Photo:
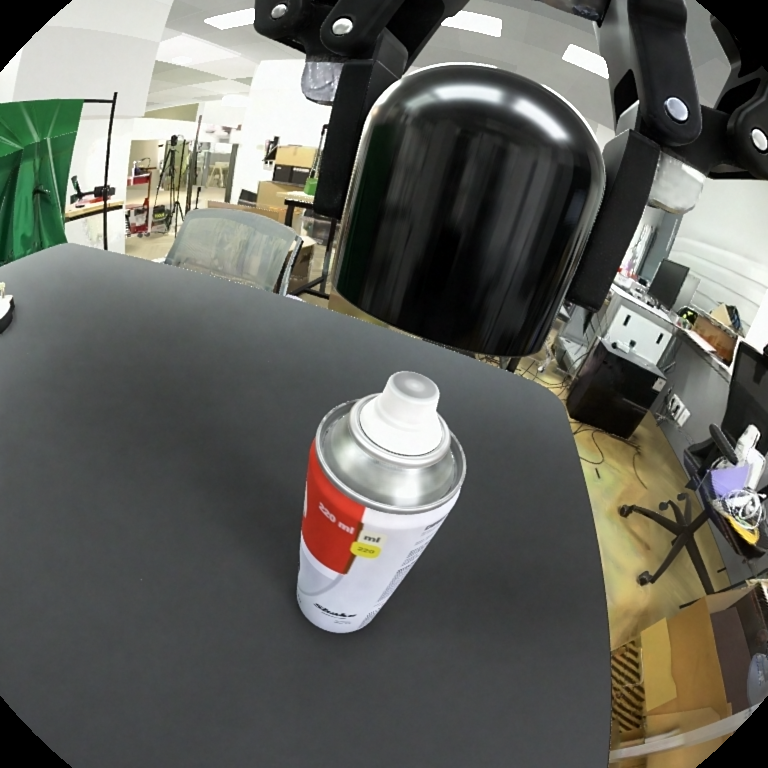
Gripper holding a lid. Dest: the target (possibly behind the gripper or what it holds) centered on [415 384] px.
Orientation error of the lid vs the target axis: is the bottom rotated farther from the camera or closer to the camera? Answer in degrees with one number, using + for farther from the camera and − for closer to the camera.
0

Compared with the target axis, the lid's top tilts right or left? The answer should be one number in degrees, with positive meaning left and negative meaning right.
0

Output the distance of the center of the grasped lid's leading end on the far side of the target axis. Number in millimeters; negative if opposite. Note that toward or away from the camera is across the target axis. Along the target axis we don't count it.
-3

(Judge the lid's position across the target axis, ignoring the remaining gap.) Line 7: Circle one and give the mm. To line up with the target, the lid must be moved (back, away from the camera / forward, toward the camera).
Back, away from the camera, 3 mm

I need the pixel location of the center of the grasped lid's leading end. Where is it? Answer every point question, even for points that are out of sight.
(440, 298)

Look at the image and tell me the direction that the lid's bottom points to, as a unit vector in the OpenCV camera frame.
[-0.23, 0.81, 0.54]

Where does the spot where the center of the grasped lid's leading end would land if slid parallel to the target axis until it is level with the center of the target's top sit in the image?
(410, 389)
